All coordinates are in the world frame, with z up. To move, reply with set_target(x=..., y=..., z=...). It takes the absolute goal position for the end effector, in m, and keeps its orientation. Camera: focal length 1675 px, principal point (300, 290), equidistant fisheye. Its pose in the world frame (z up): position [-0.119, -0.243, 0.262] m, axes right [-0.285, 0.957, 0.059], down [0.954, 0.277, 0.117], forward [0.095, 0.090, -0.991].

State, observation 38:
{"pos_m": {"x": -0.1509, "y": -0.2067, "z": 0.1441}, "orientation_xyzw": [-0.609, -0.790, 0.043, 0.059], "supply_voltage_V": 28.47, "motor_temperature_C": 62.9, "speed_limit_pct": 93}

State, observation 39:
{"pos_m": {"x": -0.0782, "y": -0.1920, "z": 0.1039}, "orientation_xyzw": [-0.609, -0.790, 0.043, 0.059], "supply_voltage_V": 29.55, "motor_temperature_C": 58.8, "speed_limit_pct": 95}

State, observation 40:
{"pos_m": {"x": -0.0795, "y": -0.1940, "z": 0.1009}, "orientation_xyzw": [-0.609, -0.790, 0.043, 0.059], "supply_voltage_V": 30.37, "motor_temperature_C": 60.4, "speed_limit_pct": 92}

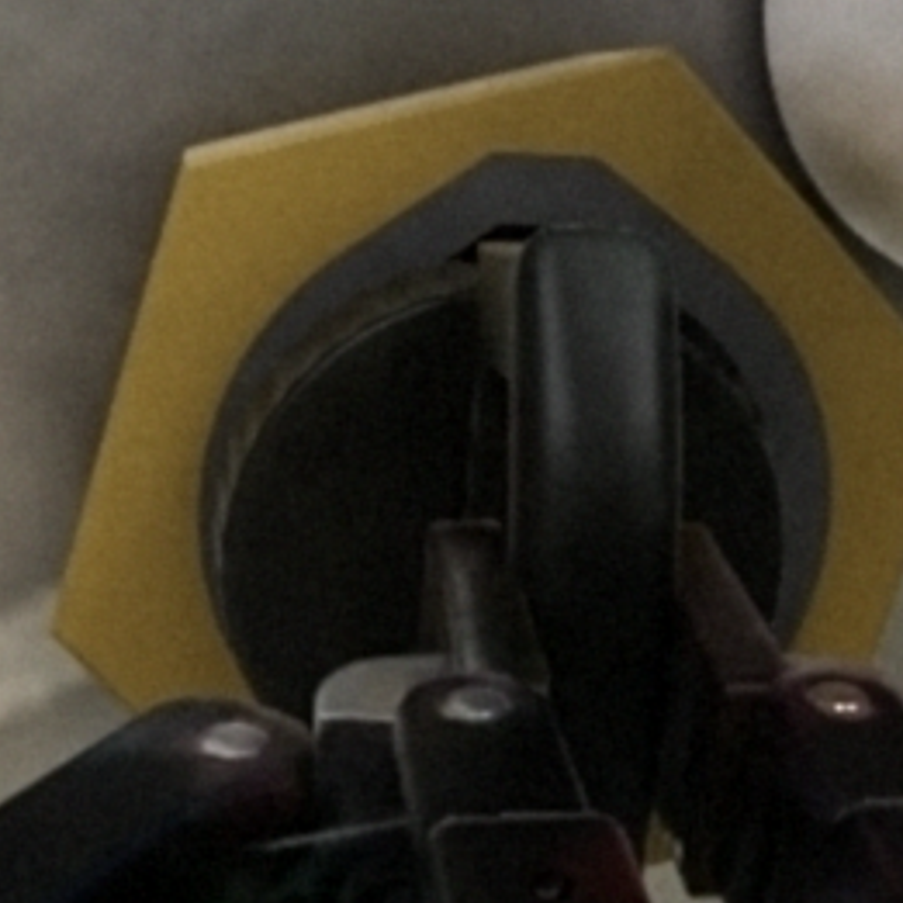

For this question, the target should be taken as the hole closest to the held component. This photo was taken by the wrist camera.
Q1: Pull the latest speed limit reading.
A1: 92%
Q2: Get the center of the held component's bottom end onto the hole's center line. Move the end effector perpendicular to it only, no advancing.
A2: set_target(x=-0.0805, y=-0.1872, z=0.1009)
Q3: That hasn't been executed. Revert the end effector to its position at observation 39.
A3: set_target(x=-0.0782, y=-0.1920, z=0.1039)
